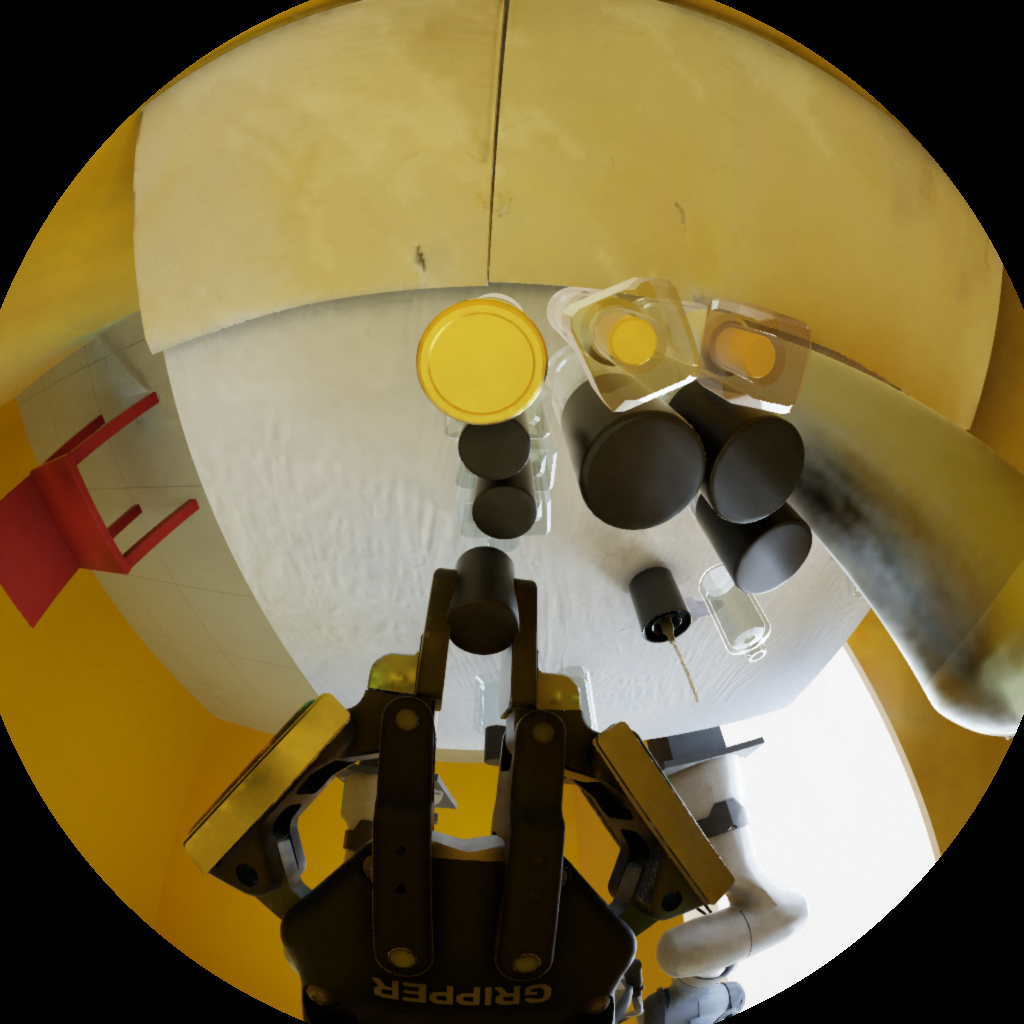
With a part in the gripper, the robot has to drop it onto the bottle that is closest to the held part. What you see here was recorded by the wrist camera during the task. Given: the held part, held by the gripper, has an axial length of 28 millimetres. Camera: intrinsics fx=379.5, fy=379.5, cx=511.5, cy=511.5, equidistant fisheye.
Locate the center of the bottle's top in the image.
[503, 539]

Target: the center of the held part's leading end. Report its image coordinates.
[484, 572]

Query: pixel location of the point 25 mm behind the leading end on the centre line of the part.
[482, 624]

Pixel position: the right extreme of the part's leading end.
[515, 573]

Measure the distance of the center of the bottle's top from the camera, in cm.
13.5 cm

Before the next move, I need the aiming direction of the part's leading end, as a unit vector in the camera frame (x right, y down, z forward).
[-0.04, -0.41, 0.91]

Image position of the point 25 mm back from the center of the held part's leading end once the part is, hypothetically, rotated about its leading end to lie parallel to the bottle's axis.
[481, 635]

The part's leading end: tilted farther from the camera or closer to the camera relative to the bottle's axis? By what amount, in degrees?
farther, 10°

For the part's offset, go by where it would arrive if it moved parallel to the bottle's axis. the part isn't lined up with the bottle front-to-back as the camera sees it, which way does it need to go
back, away from the camera
